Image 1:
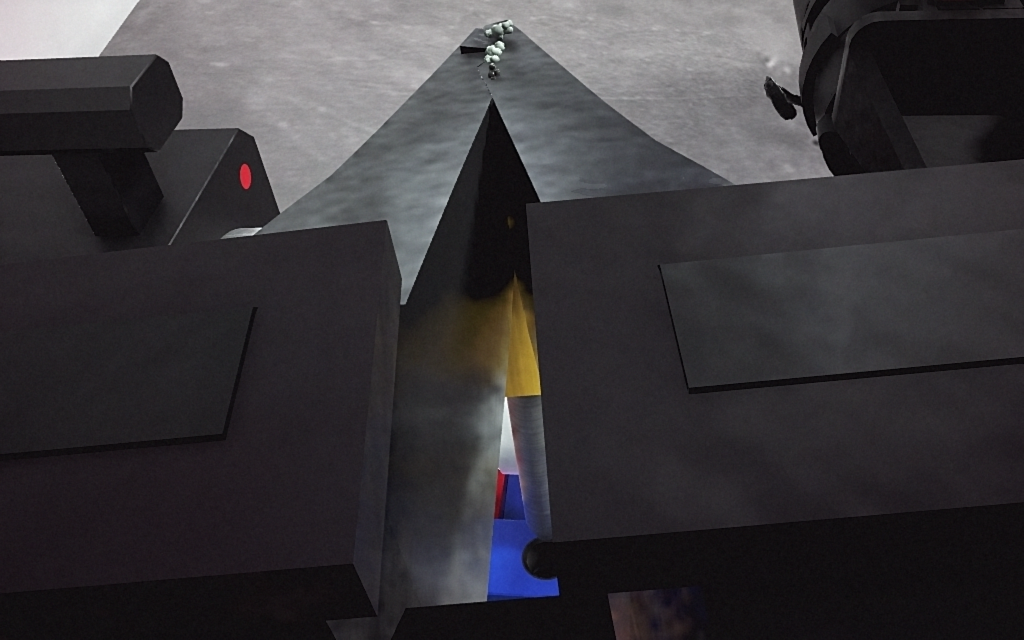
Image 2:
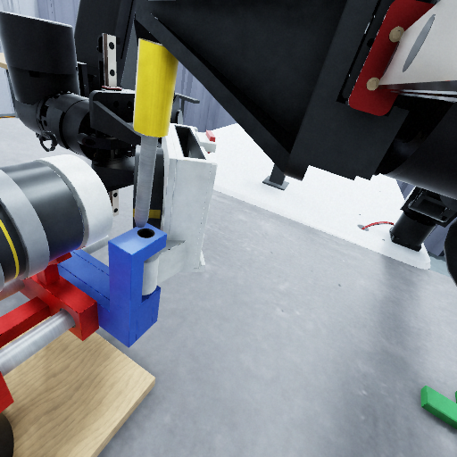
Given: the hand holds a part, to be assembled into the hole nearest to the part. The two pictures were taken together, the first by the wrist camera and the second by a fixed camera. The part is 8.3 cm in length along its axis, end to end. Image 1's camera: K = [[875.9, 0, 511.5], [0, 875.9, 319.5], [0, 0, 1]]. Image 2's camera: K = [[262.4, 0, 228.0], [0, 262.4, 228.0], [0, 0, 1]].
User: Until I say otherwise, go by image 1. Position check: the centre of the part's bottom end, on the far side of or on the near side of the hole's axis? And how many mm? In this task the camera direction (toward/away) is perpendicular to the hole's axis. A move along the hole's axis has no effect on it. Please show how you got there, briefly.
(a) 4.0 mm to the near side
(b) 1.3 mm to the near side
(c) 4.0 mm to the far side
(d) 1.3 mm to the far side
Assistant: Image 1: bottom at x=546, y=531, hole at x=546, y=557
Image 2: bottom at x=140, y=226, hole at x=146, y=233
Let g be the gap along the axis, d the offset away from image 1's camera, and s the offset to the right in image 1
s ≈ 0.5 mm
In image 1 it looks 4.8 mm out along the axis: 0.51 g + 0.86 d = 4.8
In image 2 it looks 3.6 mm out along the axis: 0.82 g + 0.3 d + 0.49 s = 3.6
Solving: g = 2.6 mm, d = 4.0 mm
So: c
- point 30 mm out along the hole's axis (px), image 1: x=534, y=460
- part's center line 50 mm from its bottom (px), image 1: x=525, y=363
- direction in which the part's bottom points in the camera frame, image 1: [0.09, 0.67, 0.74]
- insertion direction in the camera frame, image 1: [0.09, 0.72, 0.69]
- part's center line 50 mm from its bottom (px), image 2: x=150, y=133
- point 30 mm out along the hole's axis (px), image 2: x=148, y=182
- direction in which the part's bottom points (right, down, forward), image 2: [-0.27, 0.80, 0.53]
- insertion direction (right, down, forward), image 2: [-0.21, 0.83, 0.52]
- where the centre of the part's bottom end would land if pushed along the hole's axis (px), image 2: x=140, y=230
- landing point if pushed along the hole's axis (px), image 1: x=546, y=538
